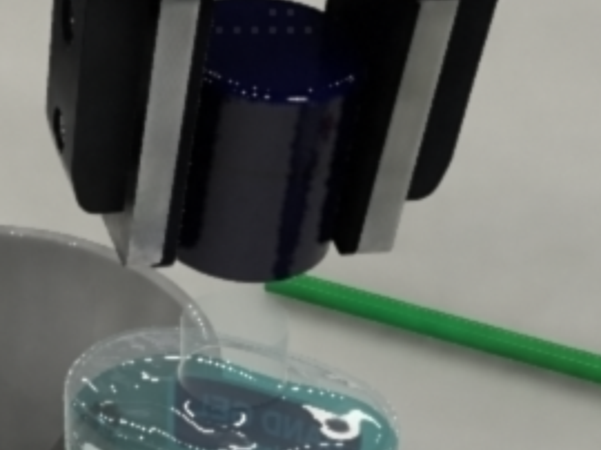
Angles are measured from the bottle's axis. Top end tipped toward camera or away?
toward
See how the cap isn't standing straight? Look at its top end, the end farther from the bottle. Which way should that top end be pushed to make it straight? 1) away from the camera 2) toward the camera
1
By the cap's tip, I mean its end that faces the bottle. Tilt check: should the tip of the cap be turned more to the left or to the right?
right
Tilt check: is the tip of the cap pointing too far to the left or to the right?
left
